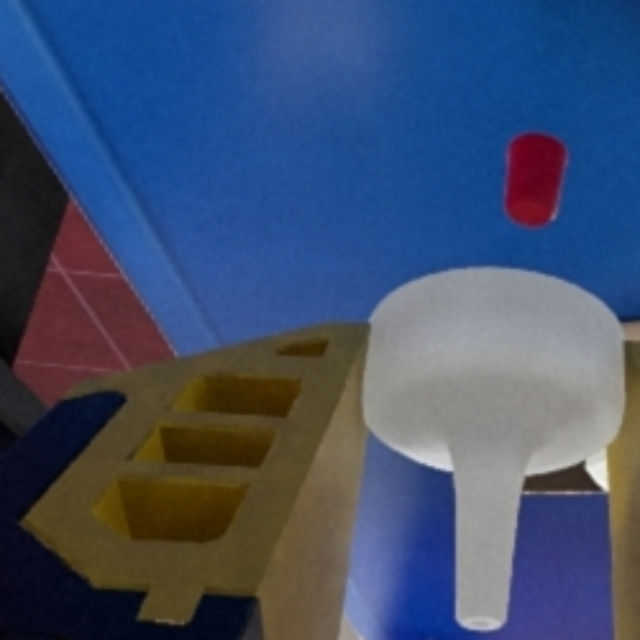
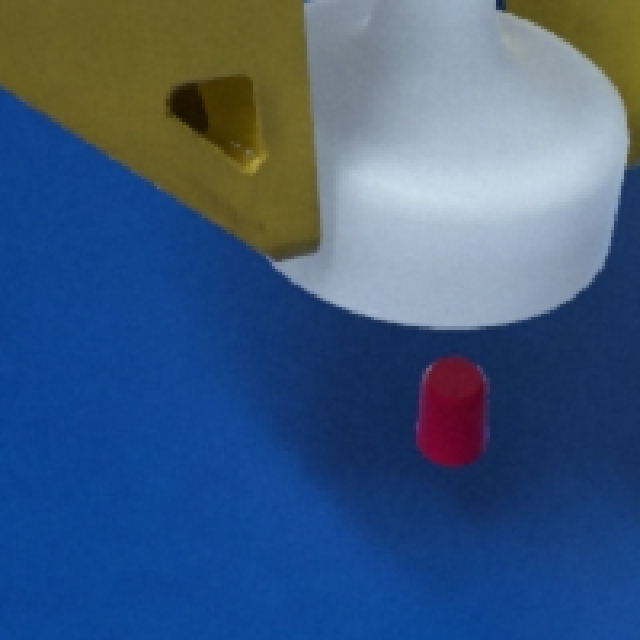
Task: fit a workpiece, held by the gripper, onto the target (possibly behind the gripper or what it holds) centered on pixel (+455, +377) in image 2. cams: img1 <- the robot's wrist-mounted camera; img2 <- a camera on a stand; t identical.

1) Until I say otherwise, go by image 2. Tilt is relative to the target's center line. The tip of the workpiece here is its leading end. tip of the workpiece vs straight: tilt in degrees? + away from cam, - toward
-6°
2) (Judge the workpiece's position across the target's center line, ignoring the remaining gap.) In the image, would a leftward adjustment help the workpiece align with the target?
No
